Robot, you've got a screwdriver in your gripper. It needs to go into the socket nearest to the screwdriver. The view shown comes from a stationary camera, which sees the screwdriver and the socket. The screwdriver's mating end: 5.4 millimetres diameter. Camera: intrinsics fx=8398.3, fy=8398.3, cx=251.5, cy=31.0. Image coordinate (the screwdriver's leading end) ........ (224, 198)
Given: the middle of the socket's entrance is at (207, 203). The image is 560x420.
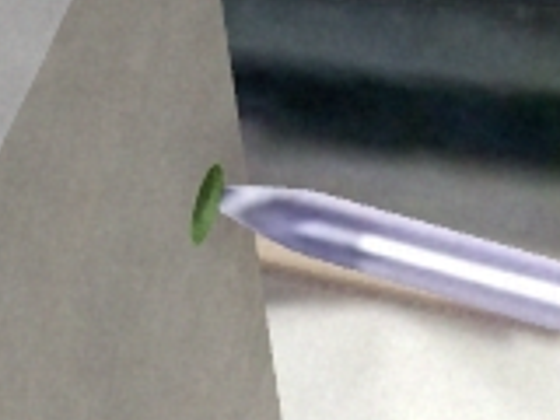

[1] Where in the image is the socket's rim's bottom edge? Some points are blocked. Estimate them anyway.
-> (195, 244)
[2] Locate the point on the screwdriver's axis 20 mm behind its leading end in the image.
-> (454, 265)
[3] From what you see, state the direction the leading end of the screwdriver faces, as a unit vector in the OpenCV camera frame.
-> [-0.92, -0.26, 0.28]
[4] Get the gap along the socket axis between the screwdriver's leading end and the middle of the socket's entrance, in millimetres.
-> 0.1 mm
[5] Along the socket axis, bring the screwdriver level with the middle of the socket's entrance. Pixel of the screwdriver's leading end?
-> (223, 198)
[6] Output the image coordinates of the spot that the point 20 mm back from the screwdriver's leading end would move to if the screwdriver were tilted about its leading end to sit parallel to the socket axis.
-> (455, 263)
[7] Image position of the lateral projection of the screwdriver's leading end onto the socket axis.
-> (207, 204)
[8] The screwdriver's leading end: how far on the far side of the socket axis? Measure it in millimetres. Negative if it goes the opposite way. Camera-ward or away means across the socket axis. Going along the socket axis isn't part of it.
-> 4.4
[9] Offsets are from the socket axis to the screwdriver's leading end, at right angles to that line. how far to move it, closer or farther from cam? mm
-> closer, 4.4 mm
